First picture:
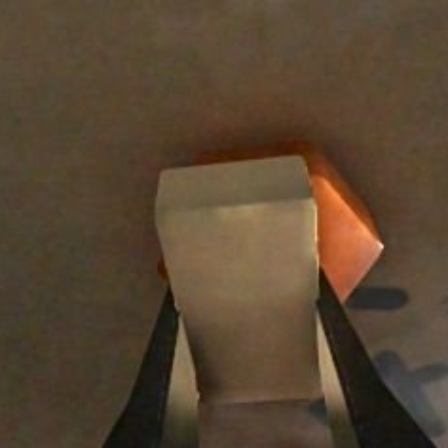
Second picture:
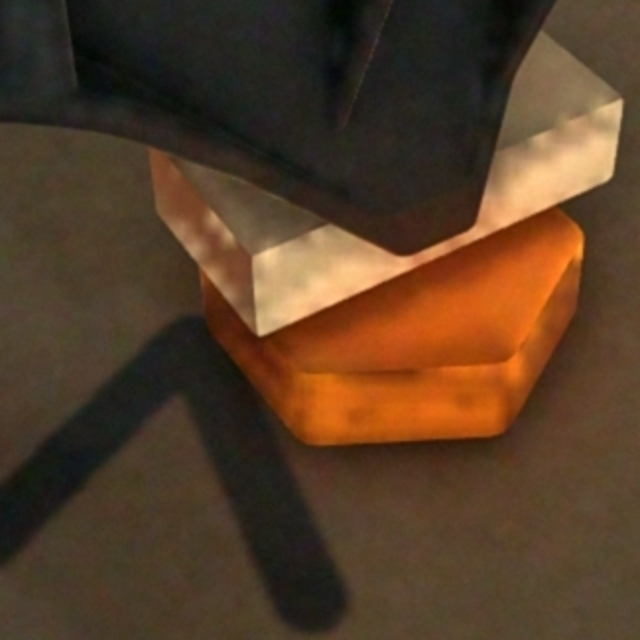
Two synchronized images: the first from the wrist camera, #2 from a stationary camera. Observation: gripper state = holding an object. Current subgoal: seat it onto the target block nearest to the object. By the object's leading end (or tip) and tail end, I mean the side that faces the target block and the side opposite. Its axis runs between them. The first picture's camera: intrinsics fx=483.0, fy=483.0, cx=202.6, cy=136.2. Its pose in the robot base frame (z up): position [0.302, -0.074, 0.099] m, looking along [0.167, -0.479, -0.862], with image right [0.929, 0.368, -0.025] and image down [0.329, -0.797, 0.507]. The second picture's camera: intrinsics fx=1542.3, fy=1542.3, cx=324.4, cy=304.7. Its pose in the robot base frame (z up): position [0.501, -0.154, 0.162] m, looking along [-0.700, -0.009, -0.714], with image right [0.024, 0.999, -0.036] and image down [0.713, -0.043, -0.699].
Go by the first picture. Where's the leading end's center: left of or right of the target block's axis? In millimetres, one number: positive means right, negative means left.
-5

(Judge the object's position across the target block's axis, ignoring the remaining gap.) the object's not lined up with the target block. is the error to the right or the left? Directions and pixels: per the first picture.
to the left

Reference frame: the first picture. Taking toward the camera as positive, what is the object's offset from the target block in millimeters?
2 mm

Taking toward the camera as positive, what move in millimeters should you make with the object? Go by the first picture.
-2 mm

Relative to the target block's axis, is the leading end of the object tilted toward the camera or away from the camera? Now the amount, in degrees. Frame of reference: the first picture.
away, 1°

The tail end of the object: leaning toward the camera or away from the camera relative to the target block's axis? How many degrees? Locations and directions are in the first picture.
toward, 1°
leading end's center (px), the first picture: (244, 265)
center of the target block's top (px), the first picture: (267, 261)
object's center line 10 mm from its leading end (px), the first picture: (247, 299)
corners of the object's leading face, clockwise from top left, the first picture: (159, 167), (302, 151), (312, 342), (201, 351)
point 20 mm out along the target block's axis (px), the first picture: (276, 333)
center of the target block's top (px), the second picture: (392, 241)
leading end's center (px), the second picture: (386, 197)
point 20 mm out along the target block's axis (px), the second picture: (391, 128)
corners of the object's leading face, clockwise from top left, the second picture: (153, 214), (494, 75), (615, 181), (256, 342)
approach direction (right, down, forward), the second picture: [0.04, 0.70, 0.71]
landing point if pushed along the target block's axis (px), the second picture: (386, 213)
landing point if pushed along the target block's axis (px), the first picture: (244, 255)

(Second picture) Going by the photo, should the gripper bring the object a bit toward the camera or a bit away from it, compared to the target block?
A bit toward the camera, 6 mm.

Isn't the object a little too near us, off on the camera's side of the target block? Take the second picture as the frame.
No
